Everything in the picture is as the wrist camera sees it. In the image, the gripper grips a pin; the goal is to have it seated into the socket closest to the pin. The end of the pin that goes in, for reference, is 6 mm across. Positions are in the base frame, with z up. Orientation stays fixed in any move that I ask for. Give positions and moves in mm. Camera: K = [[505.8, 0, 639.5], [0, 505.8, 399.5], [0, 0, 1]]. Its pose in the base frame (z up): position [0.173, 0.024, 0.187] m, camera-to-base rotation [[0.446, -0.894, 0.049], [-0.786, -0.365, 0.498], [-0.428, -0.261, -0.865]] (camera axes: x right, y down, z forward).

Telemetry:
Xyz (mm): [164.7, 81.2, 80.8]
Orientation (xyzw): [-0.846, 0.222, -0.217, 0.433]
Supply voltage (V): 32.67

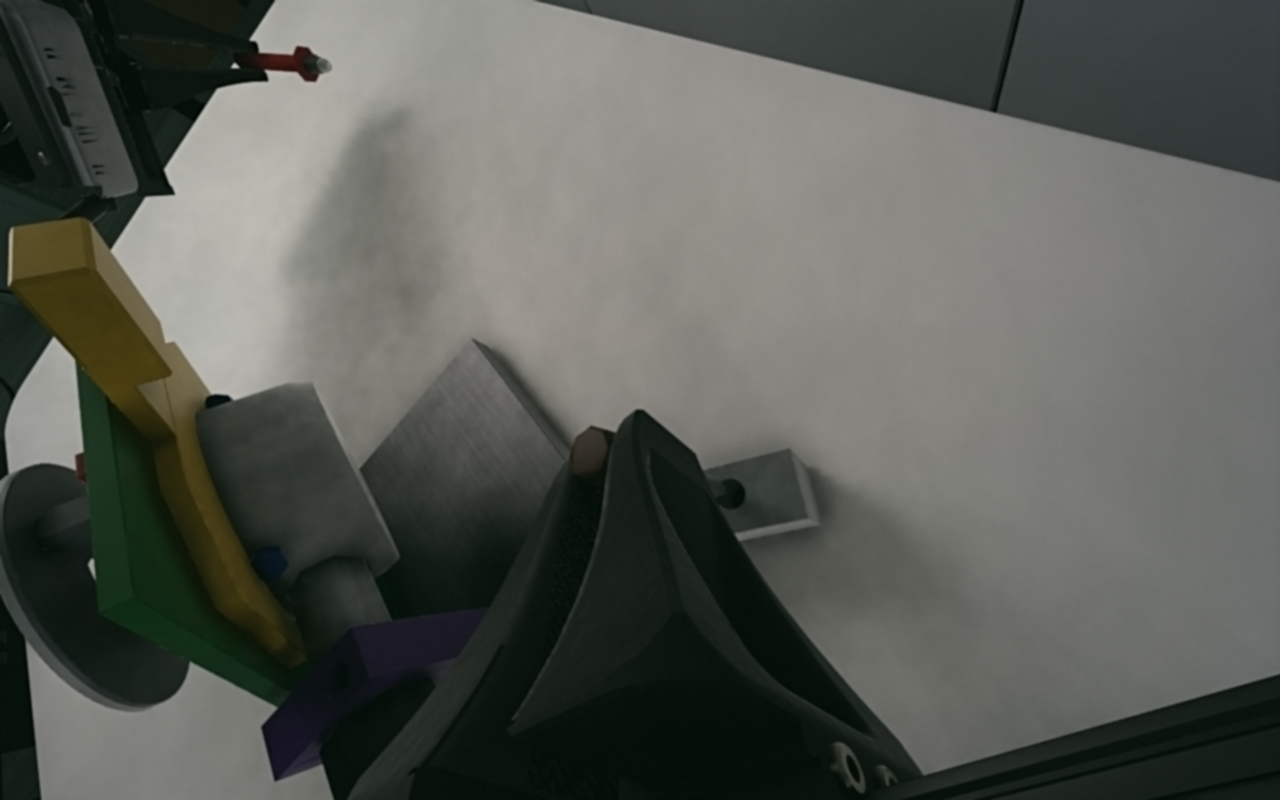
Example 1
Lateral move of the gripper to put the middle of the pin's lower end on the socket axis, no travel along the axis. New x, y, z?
[164.7, 79.6, 80.8]
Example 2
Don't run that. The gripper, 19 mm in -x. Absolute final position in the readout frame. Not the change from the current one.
[145.7, 81.2, 80.8]
